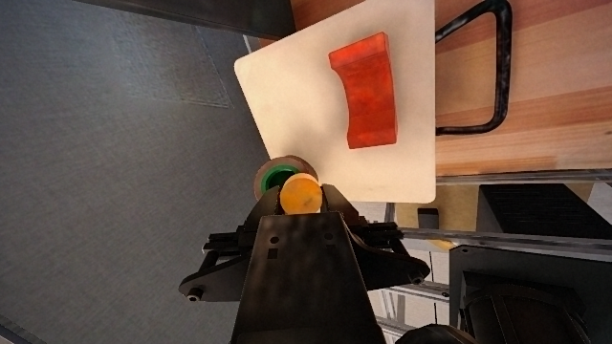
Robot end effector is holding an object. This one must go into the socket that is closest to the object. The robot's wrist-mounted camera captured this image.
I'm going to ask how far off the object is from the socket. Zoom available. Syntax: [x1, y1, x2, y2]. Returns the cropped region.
[250, 110, 390, 250]
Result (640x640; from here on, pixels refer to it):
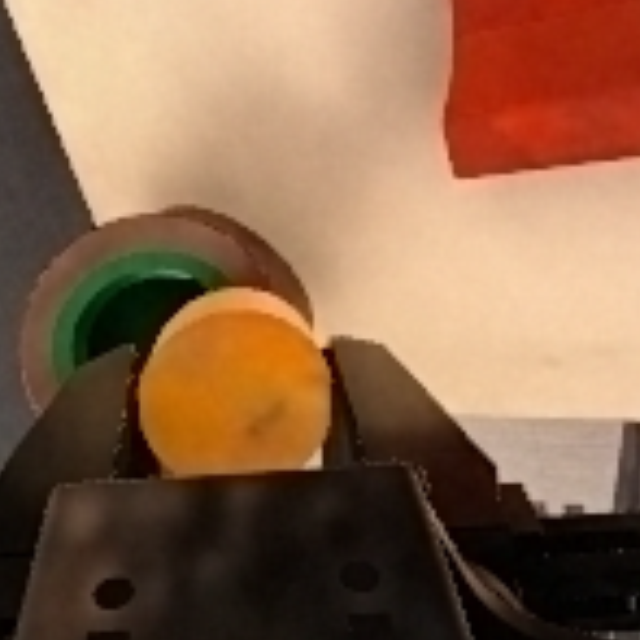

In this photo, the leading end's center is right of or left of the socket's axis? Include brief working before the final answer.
Leading end at (235, 364), socket at (153, 345)
Gap along the axis ≈ 5.3 mm
Pushed straight in, it lands at (236, 364)
Its miss has a component of 82.6 px right
Scale that way ≈ 5.81 px/mm
Offset = 82.6 / 5.81 = 14.2 mm
Final answer: right

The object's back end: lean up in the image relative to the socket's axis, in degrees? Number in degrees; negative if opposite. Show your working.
Leading end at (235, 364)
20 mm back along its center line: (235, 394)
If it were straight, that would be at (232, 366)
The difference has a component of 27.8 px down in the image
At about 7.01 px/mm, that's 27.8 / 7.01 = 4.0 mm
Its back end leans asin(4.0 / 20) = 12° that way, so its leading end points up in the image
Final answer: -12

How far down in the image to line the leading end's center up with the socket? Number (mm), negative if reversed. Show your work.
Leading end at (235, 364), socket at (153, 345)
Gap along the axis ≈ 5.3 mm
Pushed straight in, it lands at (236, 364)
Its miss has a component of 18.5 px down in the image
Scale that way ≈ 5.82 px/mm
Offset = 18.5 / 5.82 = 3.2 mm
Final answer: -3.2
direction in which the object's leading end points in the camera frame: [-0.03, -0.12, 0.99]
